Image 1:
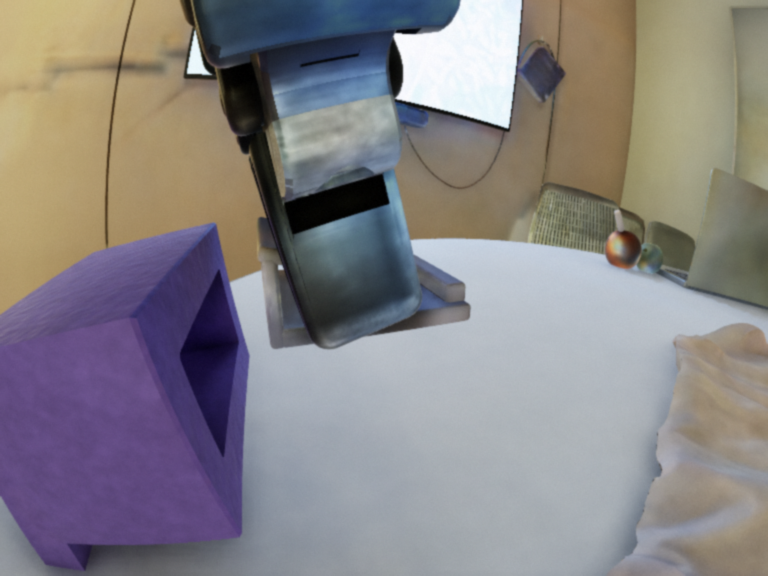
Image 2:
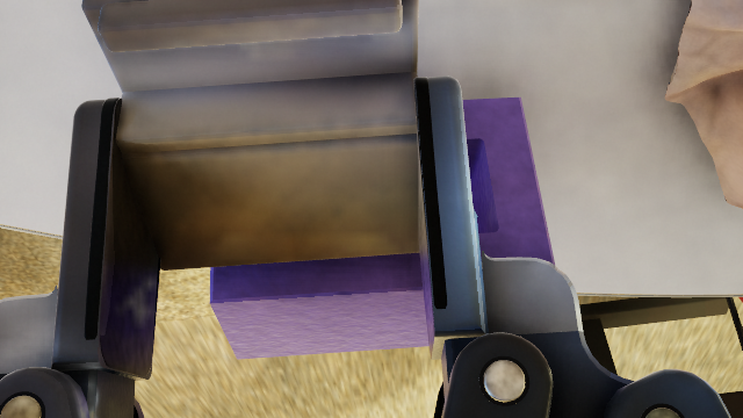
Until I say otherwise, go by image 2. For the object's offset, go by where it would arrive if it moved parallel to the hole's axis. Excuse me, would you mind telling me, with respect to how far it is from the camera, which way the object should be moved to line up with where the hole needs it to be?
Farther from the camera

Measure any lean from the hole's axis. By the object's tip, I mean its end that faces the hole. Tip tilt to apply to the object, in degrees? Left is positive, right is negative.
+4°

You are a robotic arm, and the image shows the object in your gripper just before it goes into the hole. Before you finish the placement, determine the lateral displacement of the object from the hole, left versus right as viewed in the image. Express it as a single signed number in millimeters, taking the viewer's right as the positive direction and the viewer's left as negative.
-15.3 mm

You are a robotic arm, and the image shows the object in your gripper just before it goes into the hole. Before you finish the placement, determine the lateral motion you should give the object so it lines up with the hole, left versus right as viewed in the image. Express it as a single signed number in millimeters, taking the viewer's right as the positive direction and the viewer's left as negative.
+15.3 mm

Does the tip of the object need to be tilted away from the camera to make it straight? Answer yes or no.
yes

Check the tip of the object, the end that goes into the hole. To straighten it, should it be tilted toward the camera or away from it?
Away from it

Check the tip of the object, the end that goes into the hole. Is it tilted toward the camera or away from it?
Toward the camera
